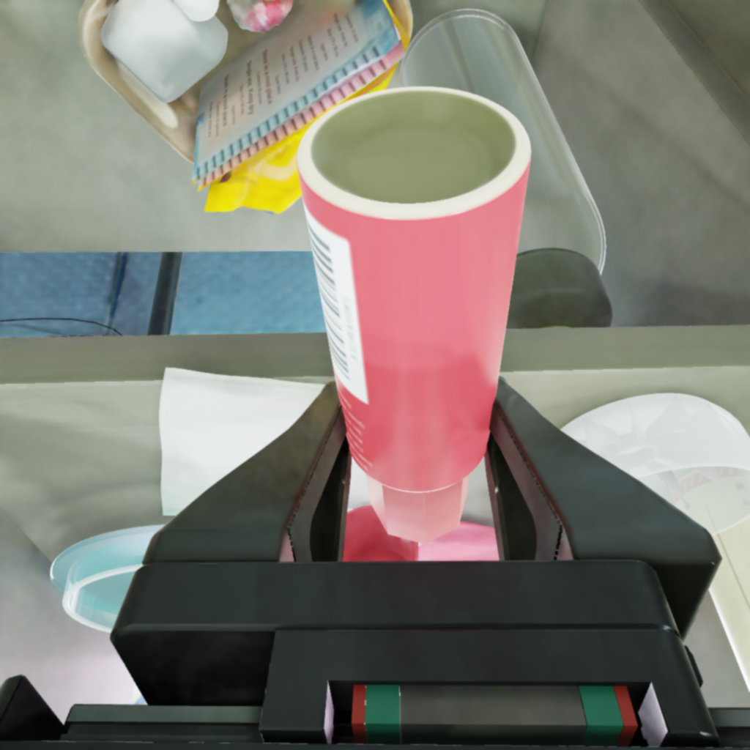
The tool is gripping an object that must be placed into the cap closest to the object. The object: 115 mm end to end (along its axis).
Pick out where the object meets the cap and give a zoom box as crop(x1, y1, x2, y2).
crop(200, 280, 650, 730)
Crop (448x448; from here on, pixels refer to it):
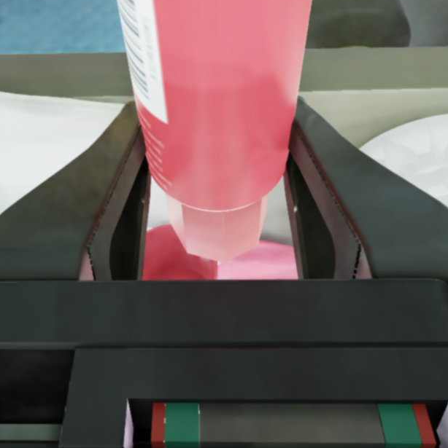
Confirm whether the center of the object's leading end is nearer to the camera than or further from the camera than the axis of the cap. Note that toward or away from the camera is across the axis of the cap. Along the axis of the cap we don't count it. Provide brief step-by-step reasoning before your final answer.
Leading end at (218, 217), cap at (170, 267)
Gap along the axis ≈ 44.1 mm
Pushed straight in, it lands at (220, 277)
Its miss has a component of 16.6 px nearer to the camera
Scale that way ≈ 2.7 px/mm
Offset = 16.6 / 2.7 = 6.1 mm
Answer: Nearer
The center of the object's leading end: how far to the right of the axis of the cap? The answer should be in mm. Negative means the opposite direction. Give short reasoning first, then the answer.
Leading end at (218, 217), cap at (170, 267)
Gap along the axis ≈ 44.1 mm
Pushed straight in, it lands at (220, 277)
Its miss has a component of 48.9 px to the right
Scale that way ≈ 2.83 px/mm
Offset = 48.9 / 2.83 = 17.3 mm
Answer: 17.3
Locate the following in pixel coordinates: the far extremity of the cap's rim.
(166, 226)
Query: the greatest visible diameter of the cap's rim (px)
90 px
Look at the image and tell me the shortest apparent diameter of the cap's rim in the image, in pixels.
83 px
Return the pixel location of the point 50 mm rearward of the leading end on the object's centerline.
(215, 117)
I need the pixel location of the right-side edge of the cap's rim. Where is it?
(214, 261)
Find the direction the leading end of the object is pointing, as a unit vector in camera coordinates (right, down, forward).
[0.06, 0.62, 0.78]
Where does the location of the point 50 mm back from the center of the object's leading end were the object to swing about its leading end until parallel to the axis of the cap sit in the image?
(213, 115)
